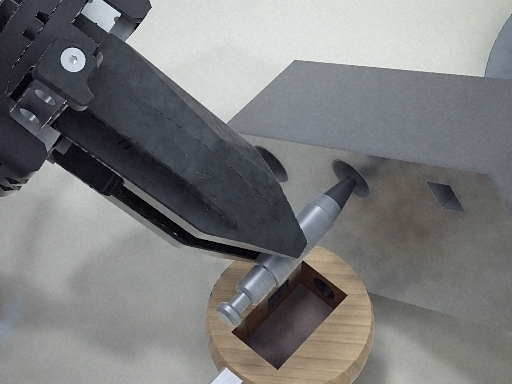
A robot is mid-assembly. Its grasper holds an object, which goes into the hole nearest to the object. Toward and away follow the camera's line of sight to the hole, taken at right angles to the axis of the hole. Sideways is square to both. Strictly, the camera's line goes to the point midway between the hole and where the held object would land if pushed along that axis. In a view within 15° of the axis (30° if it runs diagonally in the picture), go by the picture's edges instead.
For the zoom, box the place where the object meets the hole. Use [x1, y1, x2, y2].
[280, 140, 400, 260]
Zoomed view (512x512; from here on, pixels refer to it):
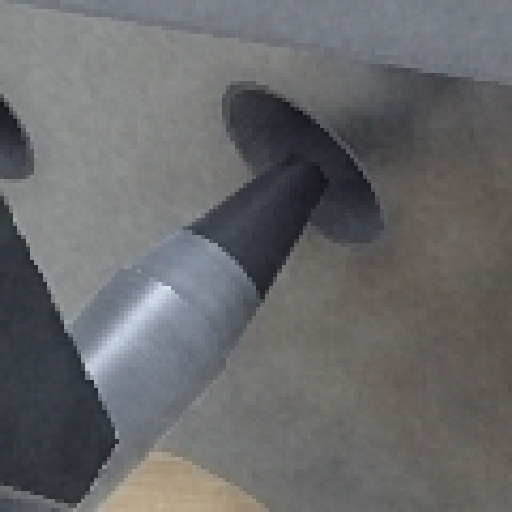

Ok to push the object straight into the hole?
Not yet. Tilt the object's back end 2° up in the image, pivoting on its leading end. Then guide it straight in.
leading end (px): (308, 171)
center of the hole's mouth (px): (305, 167)
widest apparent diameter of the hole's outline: 202 px
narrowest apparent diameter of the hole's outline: 81 px
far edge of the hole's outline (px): (276, 195)
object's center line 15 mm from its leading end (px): (168, 323)
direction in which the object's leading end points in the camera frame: [0.64, -0.68, 0.35]

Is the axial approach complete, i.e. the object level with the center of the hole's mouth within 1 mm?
yes
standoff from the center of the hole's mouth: 0.2 mm
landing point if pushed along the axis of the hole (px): (310, 169)
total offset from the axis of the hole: 0.5 mm
